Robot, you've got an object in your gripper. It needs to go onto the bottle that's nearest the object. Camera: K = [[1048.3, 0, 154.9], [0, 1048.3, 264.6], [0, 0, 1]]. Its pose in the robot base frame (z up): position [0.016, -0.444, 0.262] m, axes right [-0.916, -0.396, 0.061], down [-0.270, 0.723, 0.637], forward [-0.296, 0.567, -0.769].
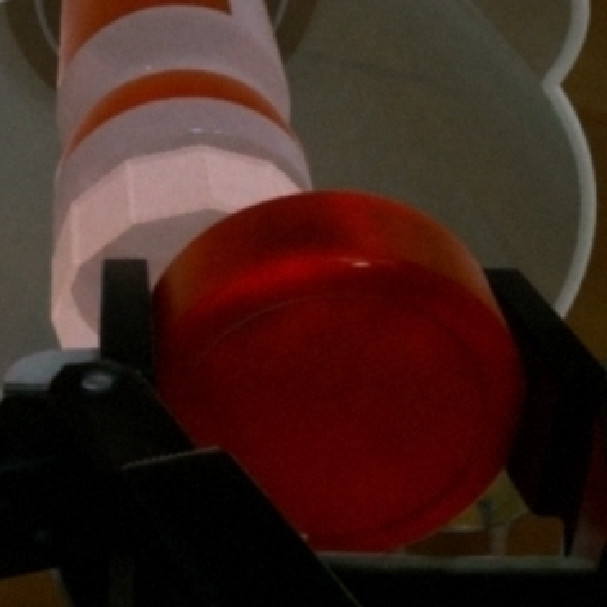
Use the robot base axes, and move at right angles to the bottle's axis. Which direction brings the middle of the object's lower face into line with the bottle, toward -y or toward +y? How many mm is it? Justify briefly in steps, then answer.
Move to the right ≈ -17.7 mm, along [-0.82, -0.57, 0.00]
Move away from the viewer ≈ 1.9 mm, along [-0.57, 0.82, 0.00]
y: -17.7 × -0.57 + 1.9 × 0.82 = 11.6 mm
Answer: +y, 11.6 mm
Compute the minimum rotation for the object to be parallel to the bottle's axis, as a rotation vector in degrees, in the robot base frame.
[-7, -7, 0]
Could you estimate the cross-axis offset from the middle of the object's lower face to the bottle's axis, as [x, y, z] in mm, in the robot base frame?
[13.5, 11.6, 0.0]
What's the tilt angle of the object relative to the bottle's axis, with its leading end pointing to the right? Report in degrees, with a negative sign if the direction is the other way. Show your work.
Leading end at (315, 347)
10 mm back along its center line: (323, 386)
If it were straight, that would be at (327, 394)
The difference has a component of 2.3 px to the left
At about 6.86 px/mm, that's 2.3 / 6.86 = 0.3 mm
Its rear end leans asin(0.3 / 10) = 2° that way, so its leading end points to the right
Answer: 2
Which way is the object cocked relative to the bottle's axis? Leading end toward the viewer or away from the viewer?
away
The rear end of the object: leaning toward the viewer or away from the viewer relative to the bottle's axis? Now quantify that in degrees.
toward, 10 deg
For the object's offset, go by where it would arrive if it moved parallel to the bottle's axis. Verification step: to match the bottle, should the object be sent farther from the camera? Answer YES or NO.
YES
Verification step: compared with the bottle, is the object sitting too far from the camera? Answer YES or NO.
NO
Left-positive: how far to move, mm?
17.7 mm
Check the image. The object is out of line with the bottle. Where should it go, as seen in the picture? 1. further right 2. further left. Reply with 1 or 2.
2
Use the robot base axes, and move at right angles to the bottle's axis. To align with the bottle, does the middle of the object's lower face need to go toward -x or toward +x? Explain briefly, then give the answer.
Move to the right ≈ -17.7 mm, along [-0.82, -0.57, 0.00]
Move away from the viewer ≈ 1.9 mm, along [-0.57, 0.82, 0.00]
x: -17.7 × -0.82 + 1.9 × -0.57 = 13.4 mm
Answer: +x
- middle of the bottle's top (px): (197, 319)
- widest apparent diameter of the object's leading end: 358 px
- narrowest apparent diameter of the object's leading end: 287 px
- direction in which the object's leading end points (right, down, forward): [0.01, -0.50, 0.86]
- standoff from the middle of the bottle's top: 13.2 mm
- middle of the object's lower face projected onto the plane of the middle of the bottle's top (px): (301, 291)
